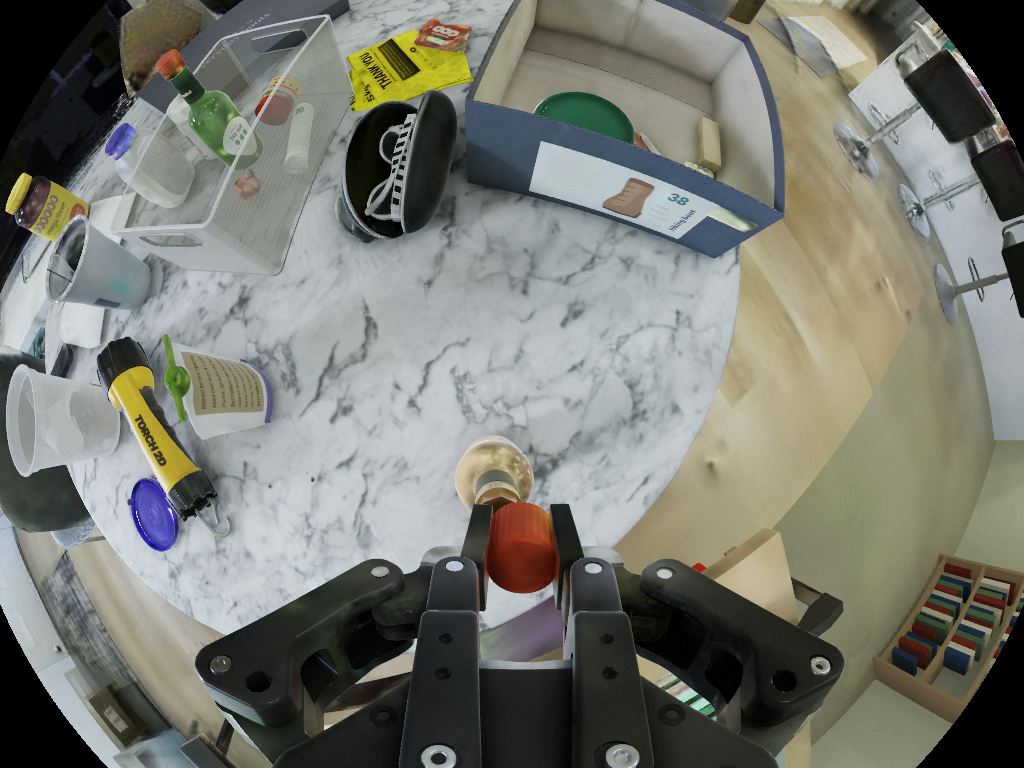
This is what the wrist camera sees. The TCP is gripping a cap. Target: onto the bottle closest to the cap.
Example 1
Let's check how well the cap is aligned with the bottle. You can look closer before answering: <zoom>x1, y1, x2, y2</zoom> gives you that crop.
<zoom>460, 430, 610, 580</zoom>
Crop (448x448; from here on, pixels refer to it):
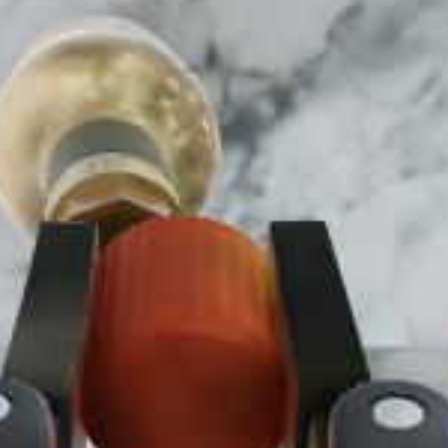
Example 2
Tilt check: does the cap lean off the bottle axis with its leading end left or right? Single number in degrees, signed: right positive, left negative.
+9
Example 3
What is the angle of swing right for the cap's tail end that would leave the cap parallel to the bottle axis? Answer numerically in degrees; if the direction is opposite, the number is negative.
+9
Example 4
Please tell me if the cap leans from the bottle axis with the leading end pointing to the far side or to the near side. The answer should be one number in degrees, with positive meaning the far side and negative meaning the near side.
-13
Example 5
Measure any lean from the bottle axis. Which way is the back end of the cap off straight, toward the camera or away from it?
Away from the camera, by 13°.
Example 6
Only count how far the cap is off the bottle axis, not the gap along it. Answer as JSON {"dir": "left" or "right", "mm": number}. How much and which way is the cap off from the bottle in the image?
{"dir": "right", "mm": 7.0}
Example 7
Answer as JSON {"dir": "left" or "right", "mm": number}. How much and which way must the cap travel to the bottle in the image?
{"dir": "left", "mm": 7.0}
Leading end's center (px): (185, 298)
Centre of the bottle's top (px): (120, 267)
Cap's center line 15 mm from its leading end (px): (184, 369)
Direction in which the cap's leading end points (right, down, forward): [0.03, -0.17, 0.98]
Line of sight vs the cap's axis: 32°
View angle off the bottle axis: 16°
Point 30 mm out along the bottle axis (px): (132, 342)
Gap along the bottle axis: 16.2 mm
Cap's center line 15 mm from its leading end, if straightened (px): (199, 339)
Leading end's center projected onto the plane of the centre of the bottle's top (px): (173, 262)
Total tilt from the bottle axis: 15°
